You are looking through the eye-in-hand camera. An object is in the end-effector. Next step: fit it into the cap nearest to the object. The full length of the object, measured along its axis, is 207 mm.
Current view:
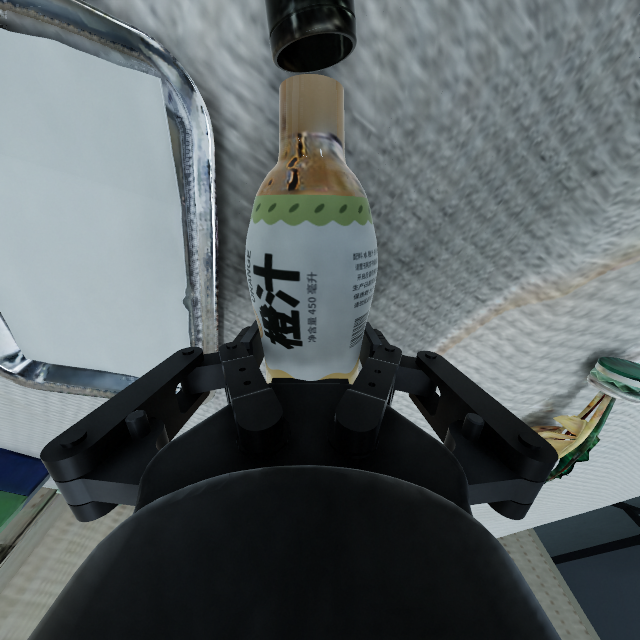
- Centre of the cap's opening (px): (314, 55)
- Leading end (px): (311, 91)
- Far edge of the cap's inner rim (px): (315, 70)
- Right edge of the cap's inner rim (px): (352, 46)
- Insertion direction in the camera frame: [-0.14, -0.83, -0.54]
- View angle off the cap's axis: 73°
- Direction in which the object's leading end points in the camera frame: [0.01, -0.90, -0.44]
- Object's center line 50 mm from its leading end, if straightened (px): (326, 222)
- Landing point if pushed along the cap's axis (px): (308, 59)
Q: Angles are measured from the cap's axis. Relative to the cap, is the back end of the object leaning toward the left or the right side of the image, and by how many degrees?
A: Toward the left side, 9 degrees
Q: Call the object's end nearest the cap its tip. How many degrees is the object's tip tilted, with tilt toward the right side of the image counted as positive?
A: 9°
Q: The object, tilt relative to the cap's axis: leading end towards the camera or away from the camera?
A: Away
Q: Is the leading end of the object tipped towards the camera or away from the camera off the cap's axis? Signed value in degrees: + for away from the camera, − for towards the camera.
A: 7
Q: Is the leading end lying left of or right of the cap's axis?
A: Left
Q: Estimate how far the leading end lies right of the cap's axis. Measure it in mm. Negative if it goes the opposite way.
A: -2.6
